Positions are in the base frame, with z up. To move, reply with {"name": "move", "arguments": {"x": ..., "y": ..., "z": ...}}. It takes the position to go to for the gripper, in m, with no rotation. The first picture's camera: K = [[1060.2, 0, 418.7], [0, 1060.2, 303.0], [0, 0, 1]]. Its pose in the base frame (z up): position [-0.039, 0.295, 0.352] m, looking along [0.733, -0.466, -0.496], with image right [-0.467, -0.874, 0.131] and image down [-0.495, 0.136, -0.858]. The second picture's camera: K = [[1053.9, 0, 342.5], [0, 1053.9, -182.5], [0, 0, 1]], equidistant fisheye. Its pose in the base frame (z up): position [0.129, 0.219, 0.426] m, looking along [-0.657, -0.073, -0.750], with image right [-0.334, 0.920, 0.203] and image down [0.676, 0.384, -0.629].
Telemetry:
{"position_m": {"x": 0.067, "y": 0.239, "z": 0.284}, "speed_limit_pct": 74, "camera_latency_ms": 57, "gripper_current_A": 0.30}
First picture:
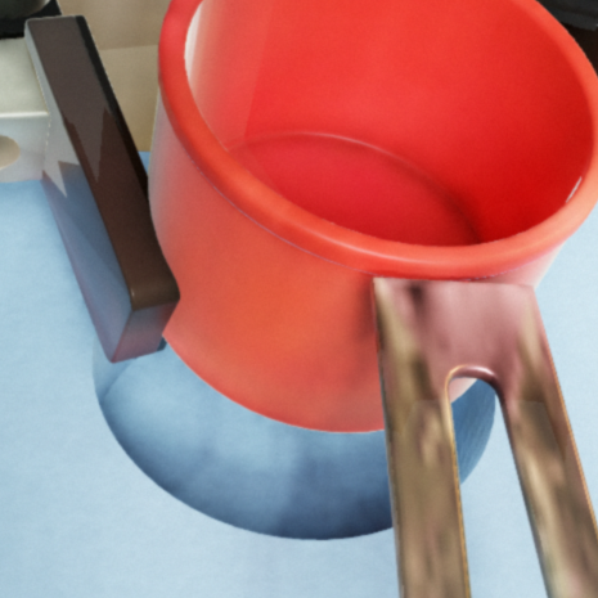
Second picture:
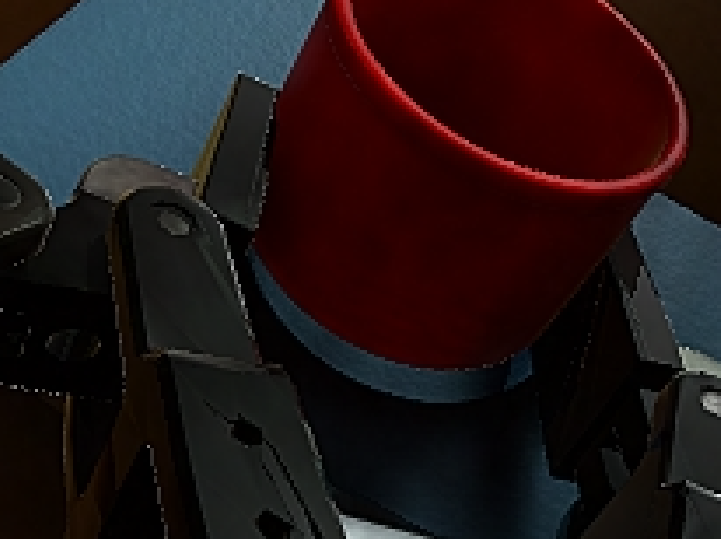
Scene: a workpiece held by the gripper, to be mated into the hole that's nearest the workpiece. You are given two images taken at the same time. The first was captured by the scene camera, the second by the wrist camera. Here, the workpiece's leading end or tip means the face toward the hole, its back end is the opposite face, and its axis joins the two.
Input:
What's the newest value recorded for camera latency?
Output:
57 ms
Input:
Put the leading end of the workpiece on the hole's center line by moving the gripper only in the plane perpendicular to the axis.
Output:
{"name": "move", "arguments": {"x": 0.061, "y": 0.243, "z": 0.282}}
